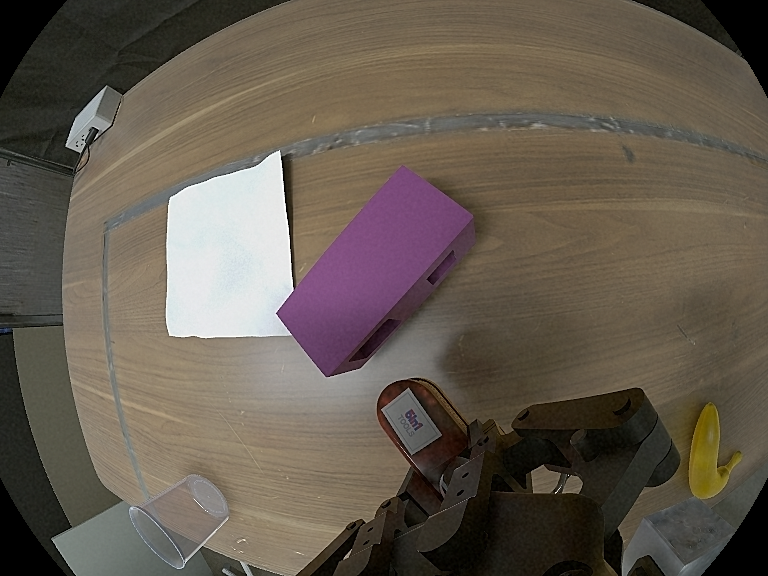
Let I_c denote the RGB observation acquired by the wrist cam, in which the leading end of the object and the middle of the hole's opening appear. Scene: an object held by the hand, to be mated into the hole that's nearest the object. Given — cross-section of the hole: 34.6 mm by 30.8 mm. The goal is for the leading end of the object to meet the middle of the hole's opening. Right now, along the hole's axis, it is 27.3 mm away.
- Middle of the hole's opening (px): (376,340)
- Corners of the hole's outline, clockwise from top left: (387,318), (402,320), (367,358), (346,362)
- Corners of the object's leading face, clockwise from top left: (375,394), (394,378), (410,375), (393,389)
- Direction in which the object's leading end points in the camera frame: [-0.60, -0.69, 0.41]
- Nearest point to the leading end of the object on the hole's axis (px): (408,373)
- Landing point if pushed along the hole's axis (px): (361,348)
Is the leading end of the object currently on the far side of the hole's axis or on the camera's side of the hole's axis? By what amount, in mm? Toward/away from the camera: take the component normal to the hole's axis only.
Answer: Hard to tell from this view: probably between 19 mm to the camera's side and 8 mm to the camera's side. I'd look again from closer, or from another side.
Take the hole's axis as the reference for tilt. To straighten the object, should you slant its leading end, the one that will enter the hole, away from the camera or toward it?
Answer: toward
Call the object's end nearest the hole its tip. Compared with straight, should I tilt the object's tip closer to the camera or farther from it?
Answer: Closer to the camera.
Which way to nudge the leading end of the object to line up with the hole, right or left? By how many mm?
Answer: Right, 10 mm
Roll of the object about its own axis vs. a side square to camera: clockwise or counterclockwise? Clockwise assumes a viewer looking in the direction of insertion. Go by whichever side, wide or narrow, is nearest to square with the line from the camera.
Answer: Counterclockwise
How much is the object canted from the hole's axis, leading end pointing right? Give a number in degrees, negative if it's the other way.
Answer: 5
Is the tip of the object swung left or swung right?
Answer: It's swung right.
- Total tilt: 7 degrees
